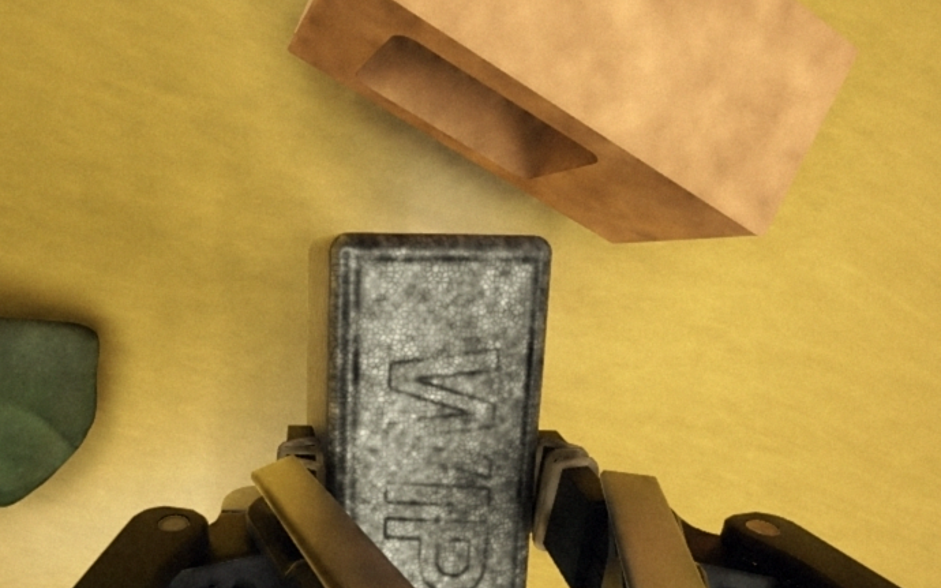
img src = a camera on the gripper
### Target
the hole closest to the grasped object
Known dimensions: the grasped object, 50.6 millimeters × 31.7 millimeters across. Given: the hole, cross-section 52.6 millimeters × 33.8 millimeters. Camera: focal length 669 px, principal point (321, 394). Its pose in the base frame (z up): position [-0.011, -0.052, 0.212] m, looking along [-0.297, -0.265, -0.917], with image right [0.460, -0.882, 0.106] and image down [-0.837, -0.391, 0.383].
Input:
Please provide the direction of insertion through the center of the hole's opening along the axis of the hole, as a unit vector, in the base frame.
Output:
[0.97, 0.00, -0.24]
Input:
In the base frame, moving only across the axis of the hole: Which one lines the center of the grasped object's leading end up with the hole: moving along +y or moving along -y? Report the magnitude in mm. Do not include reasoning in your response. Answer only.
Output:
+y, 1.7 mm
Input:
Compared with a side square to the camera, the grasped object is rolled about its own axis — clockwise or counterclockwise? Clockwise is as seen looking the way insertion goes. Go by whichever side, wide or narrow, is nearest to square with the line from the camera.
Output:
clockwise
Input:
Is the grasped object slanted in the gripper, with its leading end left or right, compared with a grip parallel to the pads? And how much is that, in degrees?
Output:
left, 1 degree
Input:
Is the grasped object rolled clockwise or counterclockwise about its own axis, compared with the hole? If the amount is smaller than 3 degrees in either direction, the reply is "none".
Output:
none
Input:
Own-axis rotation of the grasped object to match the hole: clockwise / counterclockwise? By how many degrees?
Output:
clockwise, 1 degree
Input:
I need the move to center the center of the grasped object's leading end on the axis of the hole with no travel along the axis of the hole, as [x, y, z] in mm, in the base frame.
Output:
[-0.1, 1.7, -0.3]
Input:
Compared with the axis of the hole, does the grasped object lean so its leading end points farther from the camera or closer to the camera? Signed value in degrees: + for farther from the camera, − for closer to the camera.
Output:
-9
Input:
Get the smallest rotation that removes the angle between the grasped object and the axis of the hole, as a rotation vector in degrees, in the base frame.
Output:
[-6, 1, -25]
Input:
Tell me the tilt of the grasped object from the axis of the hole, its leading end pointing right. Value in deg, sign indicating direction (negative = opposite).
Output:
-24
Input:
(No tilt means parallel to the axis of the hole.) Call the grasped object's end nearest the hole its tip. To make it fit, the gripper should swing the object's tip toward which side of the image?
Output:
Right
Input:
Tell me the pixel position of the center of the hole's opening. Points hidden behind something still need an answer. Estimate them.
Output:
(471, 116)
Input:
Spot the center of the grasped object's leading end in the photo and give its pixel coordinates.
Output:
(424, 234)
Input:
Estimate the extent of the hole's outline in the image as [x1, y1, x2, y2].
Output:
[351, 28, 606, 180]
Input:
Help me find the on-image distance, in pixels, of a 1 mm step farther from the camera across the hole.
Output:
1.7
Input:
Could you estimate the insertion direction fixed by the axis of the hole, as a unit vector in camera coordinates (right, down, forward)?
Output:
[0.42, -0.90, -0.07]
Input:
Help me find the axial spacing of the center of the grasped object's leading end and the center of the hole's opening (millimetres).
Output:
28.2 mm
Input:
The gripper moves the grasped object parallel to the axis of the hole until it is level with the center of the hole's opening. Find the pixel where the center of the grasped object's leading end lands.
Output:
(478, 119)
